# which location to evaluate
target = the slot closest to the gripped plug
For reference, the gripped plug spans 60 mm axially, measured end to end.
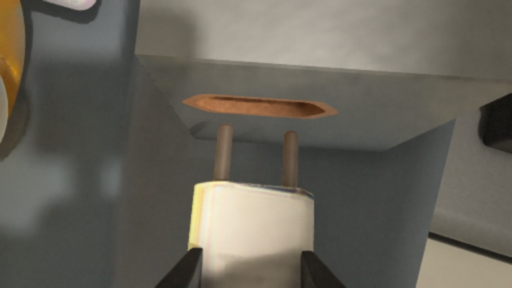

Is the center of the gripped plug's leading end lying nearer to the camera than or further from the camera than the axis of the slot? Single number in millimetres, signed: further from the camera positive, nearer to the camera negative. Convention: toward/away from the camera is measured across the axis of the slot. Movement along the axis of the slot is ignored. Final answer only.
1.5

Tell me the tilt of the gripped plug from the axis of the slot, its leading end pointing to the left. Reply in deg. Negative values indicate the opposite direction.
0

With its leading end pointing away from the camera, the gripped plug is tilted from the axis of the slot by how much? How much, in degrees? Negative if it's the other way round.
10

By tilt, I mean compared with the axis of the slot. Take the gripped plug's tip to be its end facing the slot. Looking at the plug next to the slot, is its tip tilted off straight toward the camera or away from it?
Its tip is tilted off away from the camera.

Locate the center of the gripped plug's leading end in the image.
(258, 128)

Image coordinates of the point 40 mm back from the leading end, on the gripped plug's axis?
(250, 266)

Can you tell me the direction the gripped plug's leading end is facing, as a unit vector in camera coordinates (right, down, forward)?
[0.06, -0.94, 0.33]

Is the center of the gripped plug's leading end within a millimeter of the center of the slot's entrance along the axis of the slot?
No

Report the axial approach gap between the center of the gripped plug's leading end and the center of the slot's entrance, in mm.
6.0 mm

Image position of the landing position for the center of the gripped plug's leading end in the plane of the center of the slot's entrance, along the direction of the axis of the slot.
(260, 108)

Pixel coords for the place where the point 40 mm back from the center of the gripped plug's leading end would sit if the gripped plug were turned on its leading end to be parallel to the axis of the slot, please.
(249, 266)
